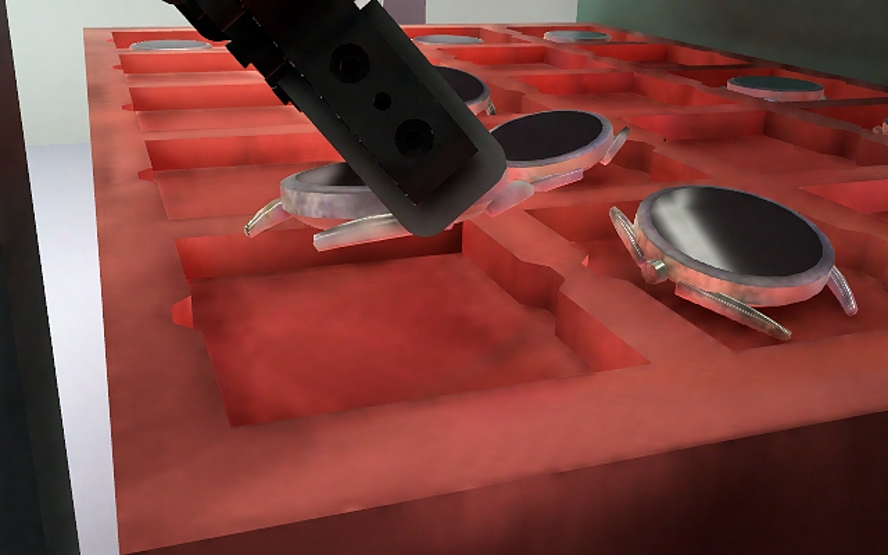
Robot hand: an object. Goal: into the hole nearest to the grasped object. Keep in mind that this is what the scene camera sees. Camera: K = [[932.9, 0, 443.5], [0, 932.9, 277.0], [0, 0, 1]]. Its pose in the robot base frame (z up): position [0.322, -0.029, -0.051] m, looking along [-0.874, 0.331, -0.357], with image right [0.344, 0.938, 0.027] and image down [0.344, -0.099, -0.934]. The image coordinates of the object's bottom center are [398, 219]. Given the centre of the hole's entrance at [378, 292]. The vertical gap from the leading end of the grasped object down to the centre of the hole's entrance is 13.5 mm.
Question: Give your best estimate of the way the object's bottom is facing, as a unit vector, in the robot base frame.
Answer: [0.13, 0.06, -0.99]
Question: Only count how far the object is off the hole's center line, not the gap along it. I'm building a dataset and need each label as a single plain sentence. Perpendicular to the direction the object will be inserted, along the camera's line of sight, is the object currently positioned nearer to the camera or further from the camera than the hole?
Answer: It is positioned further from the camera.
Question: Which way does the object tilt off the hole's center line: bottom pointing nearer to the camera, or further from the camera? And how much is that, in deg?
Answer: 6 degrees nearer
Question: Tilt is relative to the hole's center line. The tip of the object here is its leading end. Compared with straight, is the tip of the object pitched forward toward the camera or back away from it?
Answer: The tip is pitched forward toward the camera.
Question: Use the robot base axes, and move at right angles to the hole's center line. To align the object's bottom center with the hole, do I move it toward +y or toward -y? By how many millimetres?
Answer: 5.7 mm -y
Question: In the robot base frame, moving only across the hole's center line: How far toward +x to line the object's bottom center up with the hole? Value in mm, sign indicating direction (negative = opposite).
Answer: 5.0
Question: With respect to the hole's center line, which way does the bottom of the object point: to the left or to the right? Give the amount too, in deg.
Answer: 5 degrees right
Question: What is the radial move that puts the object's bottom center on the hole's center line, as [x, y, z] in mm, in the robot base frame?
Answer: [5.0, -5.7, 0.0]
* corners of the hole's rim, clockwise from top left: [154, 240], [478, 213], [675, 361], [199, 433]
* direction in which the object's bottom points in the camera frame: [0.07, 0.96, 0.25]
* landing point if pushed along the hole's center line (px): [397, 280]
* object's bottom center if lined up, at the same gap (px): [378, 229]
